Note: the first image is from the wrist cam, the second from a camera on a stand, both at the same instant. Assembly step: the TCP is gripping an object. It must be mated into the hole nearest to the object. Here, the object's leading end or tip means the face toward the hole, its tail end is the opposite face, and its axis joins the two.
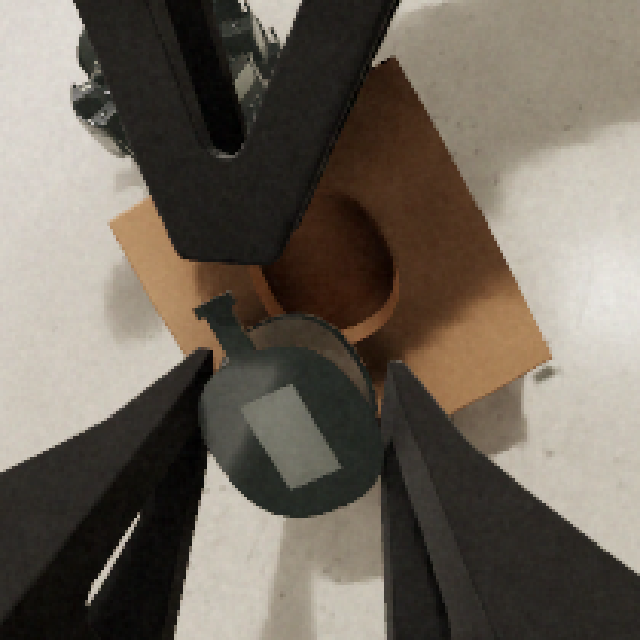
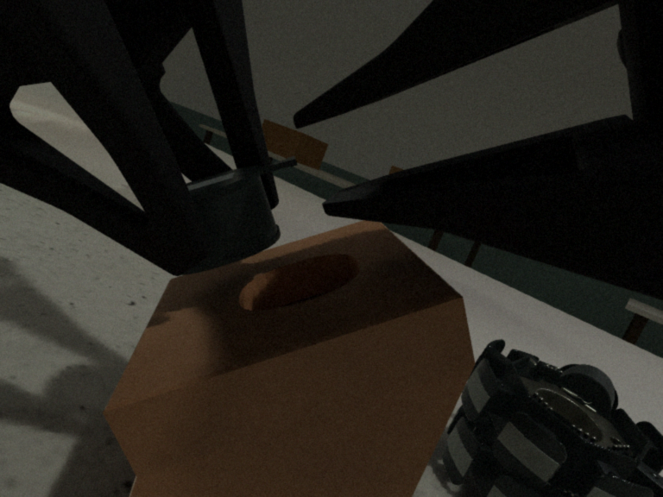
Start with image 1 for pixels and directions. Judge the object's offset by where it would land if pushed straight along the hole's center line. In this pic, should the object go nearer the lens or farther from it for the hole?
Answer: Nearer
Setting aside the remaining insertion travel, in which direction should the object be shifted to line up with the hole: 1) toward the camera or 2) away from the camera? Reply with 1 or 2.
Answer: 1
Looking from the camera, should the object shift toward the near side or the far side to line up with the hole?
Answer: Near side
